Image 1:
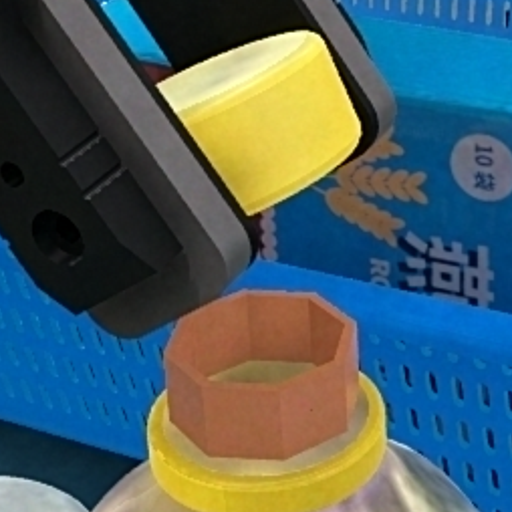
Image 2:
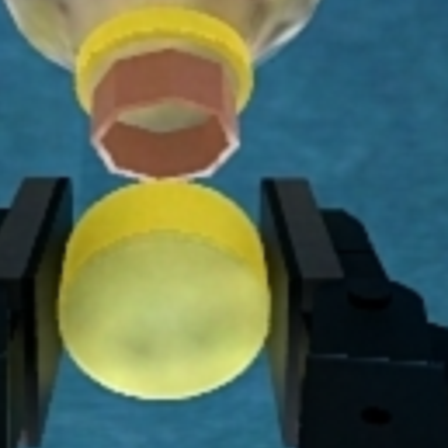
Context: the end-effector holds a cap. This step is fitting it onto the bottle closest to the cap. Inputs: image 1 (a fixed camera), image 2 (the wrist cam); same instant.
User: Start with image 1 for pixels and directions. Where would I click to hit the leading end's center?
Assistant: (250, 185)
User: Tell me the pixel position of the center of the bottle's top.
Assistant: (261, 337)
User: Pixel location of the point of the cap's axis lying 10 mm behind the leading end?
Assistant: (215, 109)
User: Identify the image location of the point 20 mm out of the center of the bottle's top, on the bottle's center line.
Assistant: (250, 193)
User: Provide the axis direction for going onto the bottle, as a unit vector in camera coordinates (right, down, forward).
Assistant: [0.03, 0.92, 0.40]
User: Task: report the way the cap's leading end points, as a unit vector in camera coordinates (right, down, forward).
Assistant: [0.39, 0.90, 0.21]
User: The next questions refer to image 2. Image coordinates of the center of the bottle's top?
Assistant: (165, 142)
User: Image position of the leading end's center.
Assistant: (164, 260)
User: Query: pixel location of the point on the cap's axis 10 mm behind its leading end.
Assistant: (164, 304)
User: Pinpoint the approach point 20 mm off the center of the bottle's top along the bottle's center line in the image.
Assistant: (167, 251)
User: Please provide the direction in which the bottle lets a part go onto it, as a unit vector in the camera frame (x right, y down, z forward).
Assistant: [-0.04, -0.74, 0.68]
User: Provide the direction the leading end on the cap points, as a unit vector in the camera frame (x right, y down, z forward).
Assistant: [-0.04, -0.41, 0.91]
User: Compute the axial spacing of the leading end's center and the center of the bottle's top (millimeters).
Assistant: 21.3
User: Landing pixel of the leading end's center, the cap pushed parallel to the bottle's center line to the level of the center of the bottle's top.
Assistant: (162, 143)
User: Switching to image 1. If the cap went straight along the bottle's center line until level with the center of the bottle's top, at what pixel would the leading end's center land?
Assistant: (261, 340)
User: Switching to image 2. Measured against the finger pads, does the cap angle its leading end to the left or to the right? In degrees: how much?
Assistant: 1° left
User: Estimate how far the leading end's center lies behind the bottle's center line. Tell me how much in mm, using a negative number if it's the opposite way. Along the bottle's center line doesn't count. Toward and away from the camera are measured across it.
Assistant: +0.3
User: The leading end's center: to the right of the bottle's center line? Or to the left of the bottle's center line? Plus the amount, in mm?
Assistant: 0.4 mm left
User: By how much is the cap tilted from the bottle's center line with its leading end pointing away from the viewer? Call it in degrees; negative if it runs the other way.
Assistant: +24
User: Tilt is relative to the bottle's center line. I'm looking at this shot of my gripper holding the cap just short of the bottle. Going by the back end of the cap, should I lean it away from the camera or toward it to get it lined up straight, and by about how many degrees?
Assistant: Away from the camera, 24°
